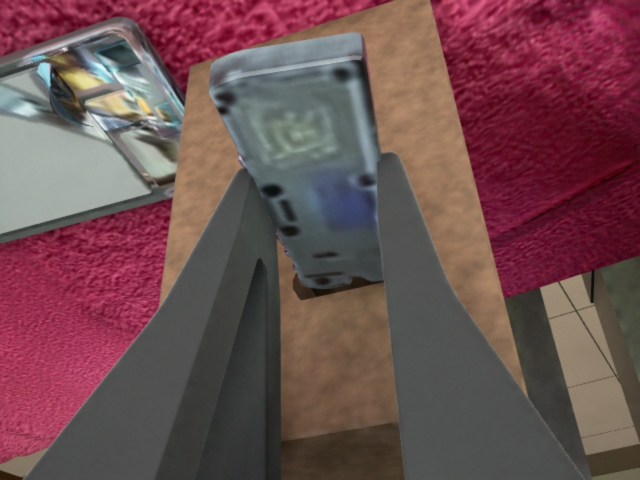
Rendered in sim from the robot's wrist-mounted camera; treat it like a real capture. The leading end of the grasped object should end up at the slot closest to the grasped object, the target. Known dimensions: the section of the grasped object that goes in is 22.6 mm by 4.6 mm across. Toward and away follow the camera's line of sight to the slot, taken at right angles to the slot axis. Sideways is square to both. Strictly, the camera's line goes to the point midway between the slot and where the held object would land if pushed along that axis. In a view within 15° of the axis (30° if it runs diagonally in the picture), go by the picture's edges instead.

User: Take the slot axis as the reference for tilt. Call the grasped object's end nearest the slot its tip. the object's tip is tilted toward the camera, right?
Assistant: no
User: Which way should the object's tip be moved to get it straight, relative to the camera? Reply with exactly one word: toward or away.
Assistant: toward
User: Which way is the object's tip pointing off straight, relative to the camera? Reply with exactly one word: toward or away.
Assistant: away
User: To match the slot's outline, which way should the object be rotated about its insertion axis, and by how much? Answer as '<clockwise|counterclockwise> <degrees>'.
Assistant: counterclockwise 3
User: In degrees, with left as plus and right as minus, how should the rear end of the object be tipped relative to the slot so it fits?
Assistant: +5°
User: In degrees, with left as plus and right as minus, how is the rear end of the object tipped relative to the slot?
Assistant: -5°
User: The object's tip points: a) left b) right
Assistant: a
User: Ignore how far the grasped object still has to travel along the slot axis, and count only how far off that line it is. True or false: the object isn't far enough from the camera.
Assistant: True
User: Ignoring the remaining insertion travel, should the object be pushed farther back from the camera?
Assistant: Yes.
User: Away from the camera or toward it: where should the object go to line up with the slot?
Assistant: Away from it
